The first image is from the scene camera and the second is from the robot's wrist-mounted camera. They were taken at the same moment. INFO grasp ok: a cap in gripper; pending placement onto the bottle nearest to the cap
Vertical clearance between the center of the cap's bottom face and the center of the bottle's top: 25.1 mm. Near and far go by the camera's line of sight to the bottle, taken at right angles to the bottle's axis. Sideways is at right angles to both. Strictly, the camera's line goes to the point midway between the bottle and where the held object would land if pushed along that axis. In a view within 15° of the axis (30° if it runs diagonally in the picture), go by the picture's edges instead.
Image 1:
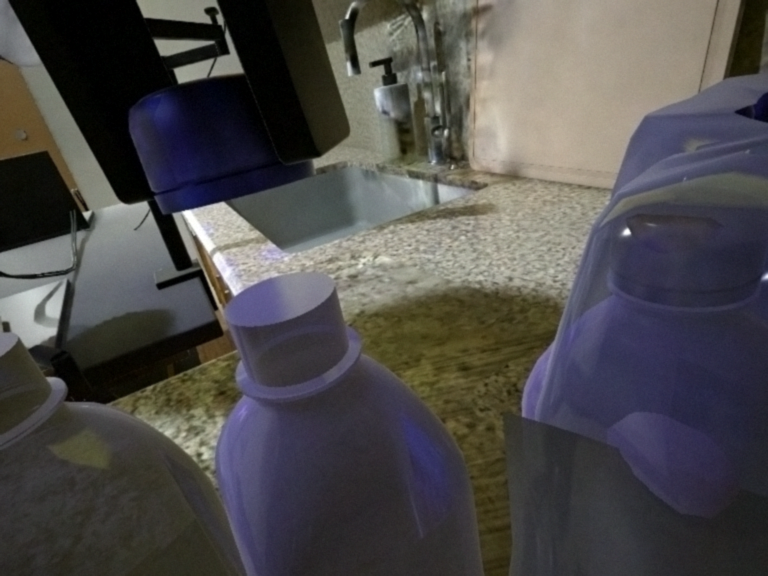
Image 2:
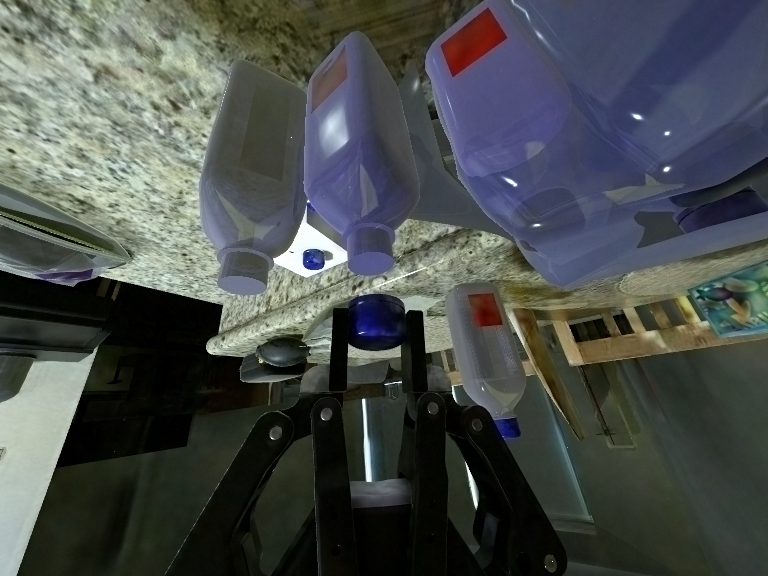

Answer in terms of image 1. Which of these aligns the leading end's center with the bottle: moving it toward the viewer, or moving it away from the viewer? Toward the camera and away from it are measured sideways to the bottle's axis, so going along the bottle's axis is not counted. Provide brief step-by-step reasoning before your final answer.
Image 1: leading end at (242, 192), bottle at (279, 295)
Image 2: leading end at (375, 308), bottle at (371, 264)
Let g be the gap along the axis, d the offset away from image 1's camera, and s the offset to the right in image 1
s ≈ -0.8 mm
In image 1 it looks 22.0 mm out along the axis: 0.92 g + 0.4 d = 22.0
In image 2 it looks 22.9 mm out along the axis: 0.87 g - 0.46 d - 0.2 s = 22.9
Solving: g = 24.9 mm, d = -2.3 mm
=> Away

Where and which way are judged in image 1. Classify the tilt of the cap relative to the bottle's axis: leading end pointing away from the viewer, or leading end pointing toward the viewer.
Toward

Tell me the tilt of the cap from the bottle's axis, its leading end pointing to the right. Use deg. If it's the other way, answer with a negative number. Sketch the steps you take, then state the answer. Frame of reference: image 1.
Leading end at (242, 192)
10 mm back along its center line: (224, 141)
If it were straight, that would be at (225, 141)
The difference has a component of 0.8 px to the left
At about 5.37 px/mm, that's 0.8 / 5.37 = 0.1 mm
Its back end leans asin(0.1 / 10) = 1° that way, so its leading end points to the right
=> 1
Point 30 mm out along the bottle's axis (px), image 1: (237, 165)
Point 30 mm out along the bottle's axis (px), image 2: (375, 315)
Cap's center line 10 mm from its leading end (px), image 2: (376, 325)
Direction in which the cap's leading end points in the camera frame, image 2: [-0.03, -0.85, 0.52]
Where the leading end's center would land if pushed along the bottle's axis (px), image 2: (371, 266)
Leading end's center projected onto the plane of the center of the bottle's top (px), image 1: (277, 300)

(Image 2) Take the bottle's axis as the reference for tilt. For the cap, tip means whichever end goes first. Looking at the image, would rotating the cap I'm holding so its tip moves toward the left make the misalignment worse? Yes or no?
No

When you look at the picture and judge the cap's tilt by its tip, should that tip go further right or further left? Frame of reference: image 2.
The tip should go further left.
